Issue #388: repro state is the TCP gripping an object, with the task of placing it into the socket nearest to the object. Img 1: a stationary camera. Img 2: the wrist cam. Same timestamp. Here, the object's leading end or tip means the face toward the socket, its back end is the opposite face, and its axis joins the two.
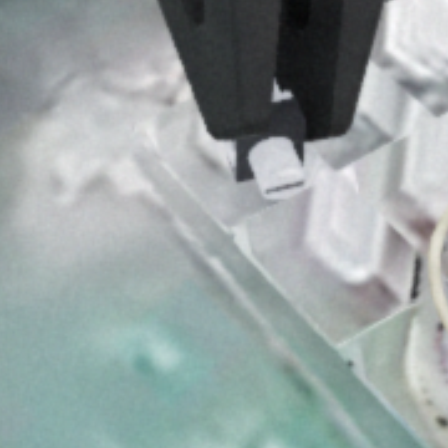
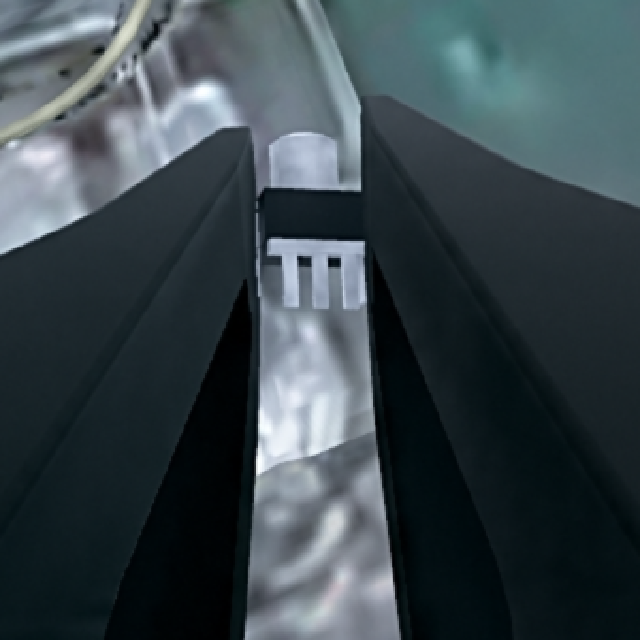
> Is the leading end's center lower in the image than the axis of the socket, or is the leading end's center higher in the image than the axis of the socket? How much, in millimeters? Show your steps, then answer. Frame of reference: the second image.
Leading end at (295, 242), socket at (326, 298)
Gap along the axis ≈ 1.6 mm
Pushed straight in, it lands at (293, 245)
Its miss has a component of 52.2 px toward the top of the picture
Scale that way ≈ 10.5 px/mm
Offset = 52.2 / 10.5 = 5.0 mm
Answer: Higher, 5.0 mm

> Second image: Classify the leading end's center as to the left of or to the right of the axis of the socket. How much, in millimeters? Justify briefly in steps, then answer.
Leading end at (295, 242), socket at (326, 298)
Gap along the axis ≈ 1.6 mm
Pushed straight in, it lands at (293, 245)
Its miss has a component of 31.3 px to the left
Scale that way ≈ 10.37 px/mm
Offset = 31.3 / 10.37 = 3.0 mm
Answer: Left, 3.0 mm

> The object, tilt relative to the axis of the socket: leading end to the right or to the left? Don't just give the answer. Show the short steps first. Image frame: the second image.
Leading end at (295, 242)
10 mm back along its center line: (319, 213)
If it were straight, that would be at (311, 222)
The difference has a component of 9.1 px to the right
At about 11.43 px/mm, that's 9.1 / 11.43 = 0.8 mm
Its back end leans asin(0.8 / 10) = 5° that way, so its leading end points to the left
Answer: Left

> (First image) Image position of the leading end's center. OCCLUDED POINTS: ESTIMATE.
(264, 162)

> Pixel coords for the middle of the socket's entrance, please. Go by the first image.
(232, 150)

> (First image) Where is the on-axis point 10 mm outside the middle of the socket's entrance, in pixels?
(236, 98)

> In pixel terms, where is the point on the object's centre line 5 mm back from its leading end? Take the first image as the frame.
(265, 139)

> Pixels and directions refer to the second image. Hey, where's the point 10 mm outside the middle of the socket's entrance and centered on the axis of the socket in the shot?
(345, 282)

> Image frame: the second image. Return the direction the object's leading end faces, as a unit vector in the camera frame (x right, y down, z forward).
[-0.13, 0.41, 0.90]

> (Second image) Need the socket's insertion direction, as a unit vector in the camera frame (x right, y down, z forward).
[-0.05, 0.34, 0.94]

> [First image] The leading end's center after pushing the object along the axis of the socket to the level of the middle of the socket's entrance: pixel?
(263, 170)
